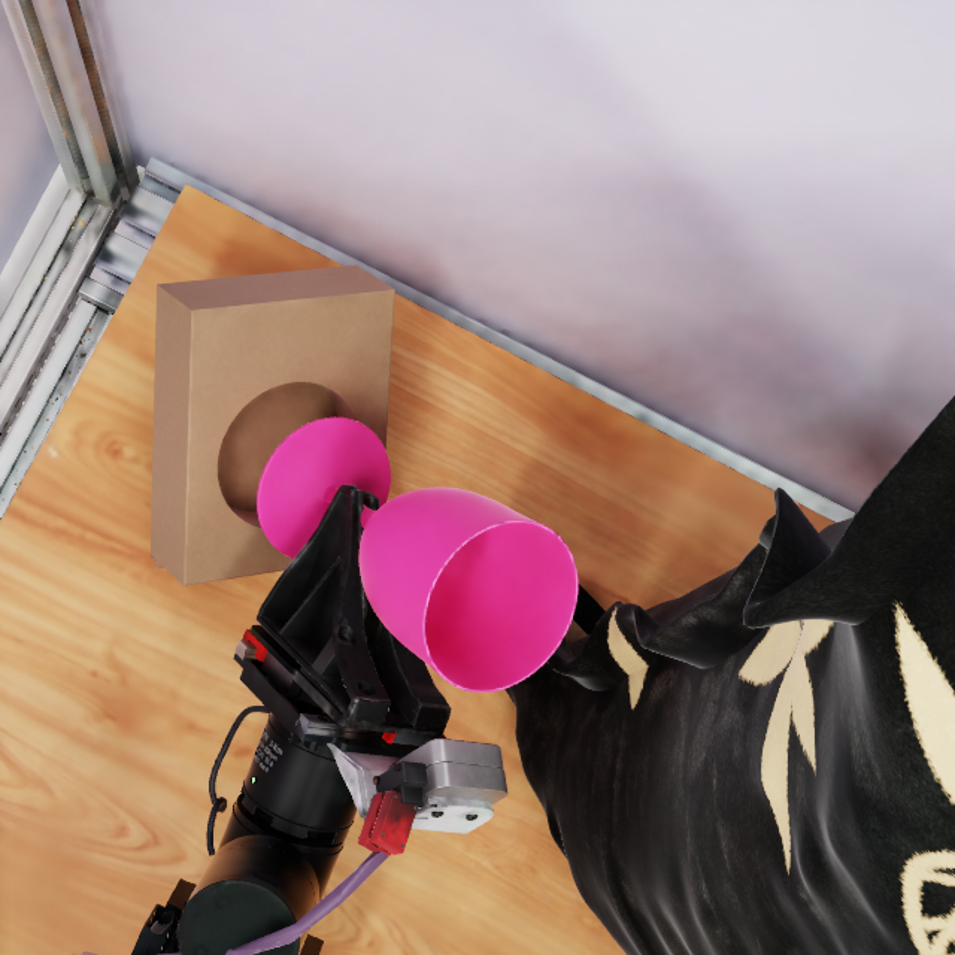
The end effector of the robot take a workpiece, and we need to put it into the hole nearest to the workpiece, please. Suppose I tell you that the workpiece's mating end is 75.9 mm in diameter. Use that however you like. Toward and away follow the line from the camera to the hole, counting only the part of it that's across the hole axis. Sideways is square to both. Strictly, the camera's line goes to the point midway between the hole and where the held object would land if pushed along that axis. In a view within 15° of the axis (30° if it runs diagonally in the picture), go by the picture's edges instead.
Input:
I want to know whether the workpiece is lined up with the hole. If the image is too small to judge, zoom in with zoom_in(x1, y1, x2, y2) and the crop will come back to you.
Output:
zoom_in(70, 290, 570, 790)
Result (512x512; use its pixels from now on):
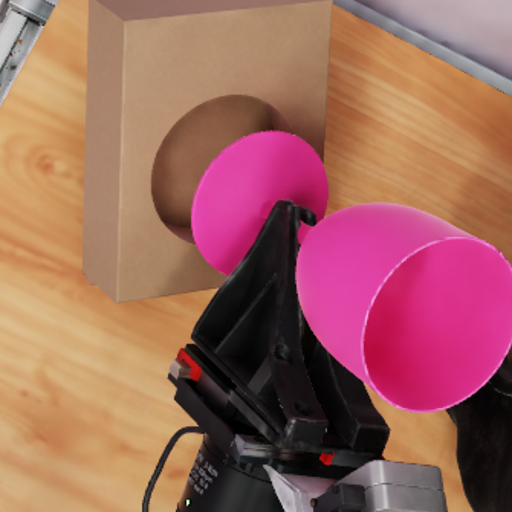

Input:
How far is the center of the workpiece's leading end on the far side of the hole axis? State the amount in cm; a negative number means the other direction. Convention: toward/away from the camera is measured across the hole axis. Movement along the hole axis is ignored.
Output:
0.33

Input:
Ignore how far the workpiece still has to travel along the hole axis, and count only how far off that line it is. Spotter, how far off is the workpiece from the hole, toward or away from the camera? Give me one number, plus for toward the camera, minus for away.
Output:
-3.3 mm

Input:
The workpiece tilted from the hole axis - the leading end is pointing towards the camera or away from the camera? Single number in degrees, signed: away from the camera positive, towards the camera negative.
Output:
-1

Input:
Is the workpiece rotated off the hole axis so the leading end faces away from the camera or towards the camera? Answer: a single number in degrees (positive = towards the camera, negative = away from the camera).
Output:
1

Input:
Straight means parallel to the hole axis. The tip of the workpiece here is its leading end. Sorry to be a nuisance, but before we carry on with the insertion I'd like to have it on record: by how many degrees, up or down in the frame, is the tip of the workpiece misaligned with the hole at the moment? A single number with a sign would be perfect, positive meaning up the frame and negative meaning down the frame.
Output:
-3°

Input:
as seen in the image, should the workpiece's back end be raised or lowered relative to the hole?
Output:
it should be lowered.

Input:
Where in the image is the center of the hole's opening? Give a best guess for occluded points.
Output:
(224, 171)

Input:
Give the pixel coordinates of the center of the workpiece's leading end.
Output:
(259, 204)

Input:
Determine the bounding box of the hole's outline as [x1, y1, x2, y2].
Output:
[150, 95, 297, 246]

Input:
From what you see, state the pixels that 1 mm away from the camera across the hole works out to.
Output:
1.7

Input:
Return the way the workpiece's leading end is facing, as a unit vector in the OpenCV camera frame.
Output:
[-0.53, -0.31, 0.79]

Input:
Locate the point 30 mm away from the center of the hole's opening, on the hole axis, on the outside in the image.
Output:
(251, 192)

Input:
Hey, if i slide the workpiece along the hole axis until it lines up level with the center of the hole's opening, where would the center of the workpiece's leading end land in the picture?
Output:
(226, 178)
